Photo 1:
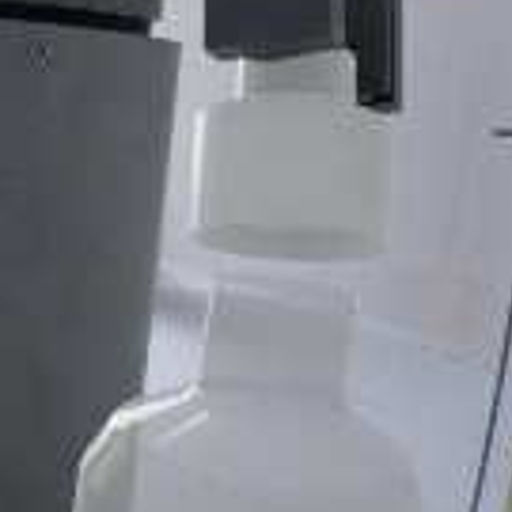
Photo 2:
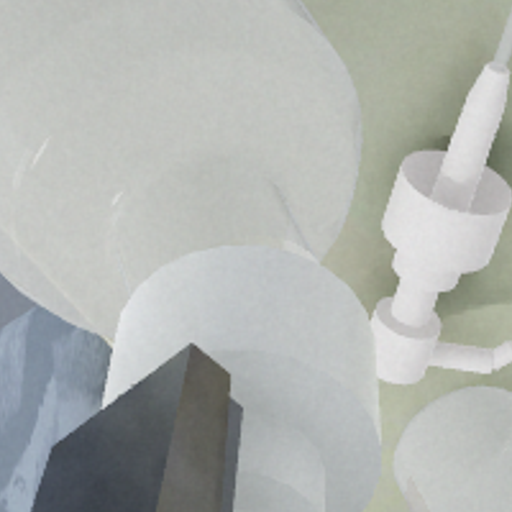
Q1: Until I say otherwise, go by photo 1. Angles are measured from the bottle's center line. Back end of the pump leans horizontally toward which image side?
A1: Left

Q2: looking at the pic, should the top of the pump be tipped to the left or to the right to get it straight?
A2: right

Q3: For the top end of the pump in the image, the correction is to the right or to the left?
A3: right

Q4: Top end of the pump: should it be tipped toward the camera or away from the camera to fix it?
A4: toward
